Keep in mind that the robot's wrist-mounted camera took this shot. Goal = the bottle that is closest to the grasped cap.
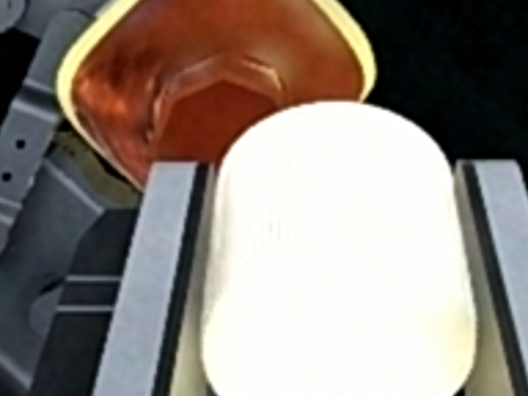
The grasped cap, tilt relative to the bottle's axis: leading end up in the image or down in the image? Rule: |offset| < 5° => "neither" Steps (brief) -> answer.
Leading end at (336, 196)
20 mm back along its center line: (339, 317)
If it were straight, that would be at (357, 247)
The difference has a component of 75.7 px down in the image
At about 9.06 px/mm, that's 75.7 / 9.06 = 8.4 mm
Its back end leans asin(8.4 / 20) = 25° that way, so its leading end points up in the image
=> Up
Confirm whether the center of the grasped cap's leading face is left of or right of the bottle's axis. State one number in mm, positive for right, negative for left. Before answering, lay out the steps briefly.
Leading end at (336, 196), bottle at (225, 147)
Gap along the axis ≈ 30.0 mm
Pushed straight on, it lands at (315, 143)
Its miss has a component of 90.4 px right
Scale that way ≈ 6.31 px/mm
Offset = 90.4 / 6.31 = 14.3 mm
=> 14.3
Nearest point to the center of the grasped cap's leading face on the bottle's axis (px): (224, 202)
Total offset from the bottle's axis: 14.3 mm
